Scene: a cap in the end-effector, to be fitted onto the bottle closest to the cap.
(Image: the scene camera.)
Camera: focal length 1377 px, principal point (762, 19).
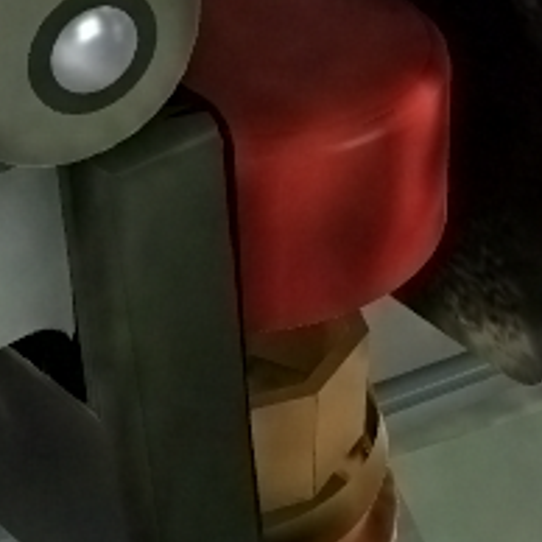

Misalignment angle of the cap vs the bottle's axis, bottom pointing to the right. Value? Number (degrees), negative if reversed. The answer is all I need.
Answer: +2
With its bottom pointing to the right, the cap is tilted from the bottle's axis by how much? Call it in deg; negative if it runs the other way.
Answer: +2
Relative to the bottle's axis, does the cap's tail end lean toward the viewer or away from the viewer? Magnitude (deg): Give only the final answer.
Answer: 1 deg toward
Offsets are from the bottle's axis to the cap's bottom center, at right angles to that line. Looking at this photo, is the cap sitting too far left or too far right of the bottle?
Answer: It's sitting too far right.
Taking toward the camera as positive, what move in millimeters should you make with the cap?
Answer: -3.2 mm
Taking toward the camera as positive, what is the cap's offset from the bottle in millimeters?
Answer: 3.2 mm
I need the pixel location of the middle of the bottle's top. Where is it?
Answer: (230, 325)
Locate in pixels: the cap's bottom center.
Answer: (263, 214)
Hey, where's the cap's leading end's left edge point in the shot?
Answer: (64, 229)
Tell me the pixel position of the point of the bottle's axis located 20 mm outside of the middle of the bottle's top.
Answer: (230, 94)
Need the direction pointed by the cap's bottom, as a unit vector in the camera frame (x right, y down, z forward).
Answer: [-0.14, 0.87, 0.47]
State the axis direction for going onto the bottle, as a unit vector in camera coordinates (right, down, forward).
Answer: [-0.17, 0.88, 0.44]
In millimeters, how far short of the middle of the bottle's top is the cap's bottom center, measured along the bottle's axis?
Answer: 12.3 mm
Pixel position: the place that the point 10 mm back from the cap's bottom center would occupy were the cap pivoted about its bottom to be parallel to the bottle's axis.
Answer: (264, 90)
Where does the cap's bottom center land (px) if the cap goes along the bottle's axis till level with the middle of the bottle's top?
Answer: (262, 352)
